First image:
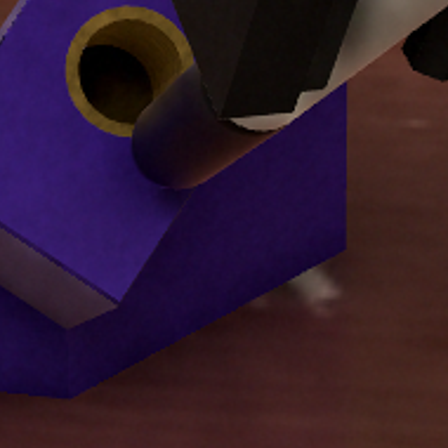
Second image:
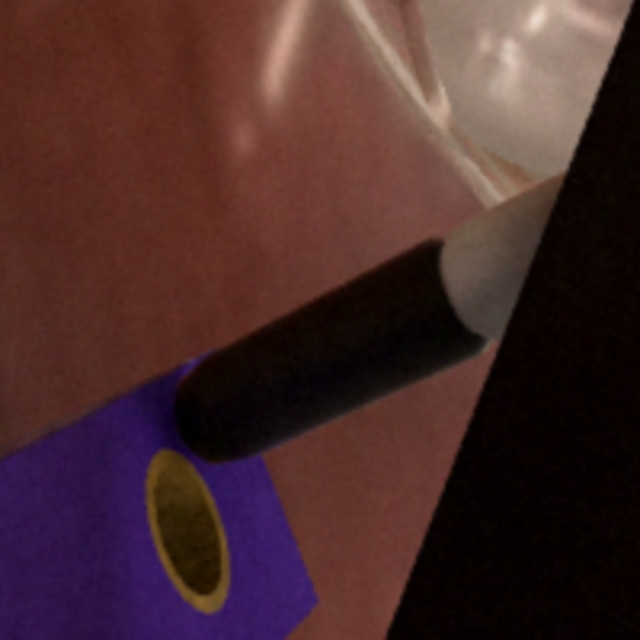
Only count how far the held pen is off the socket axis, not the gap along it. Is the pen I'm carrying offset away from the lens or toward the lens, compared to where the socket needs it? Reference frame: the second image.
It's offset away from the lens.
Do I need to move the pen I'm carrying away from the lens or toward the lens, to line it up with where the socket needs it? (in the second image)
I need to move it toward the lens.
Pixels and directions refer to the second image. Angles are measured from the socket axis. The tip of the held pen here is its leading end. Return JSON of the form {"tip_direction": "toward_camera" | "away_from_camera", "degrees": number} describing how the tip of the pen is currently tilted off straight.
{"tip_direction": "away_from_camera", "degrees": 9.9}
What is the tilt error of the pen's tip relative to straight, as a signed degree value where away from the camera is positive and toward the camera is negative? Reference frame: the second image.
+9.9°
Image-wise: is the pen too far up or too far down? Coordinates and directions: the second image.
Too far up
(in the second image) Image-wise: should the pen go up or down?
Down
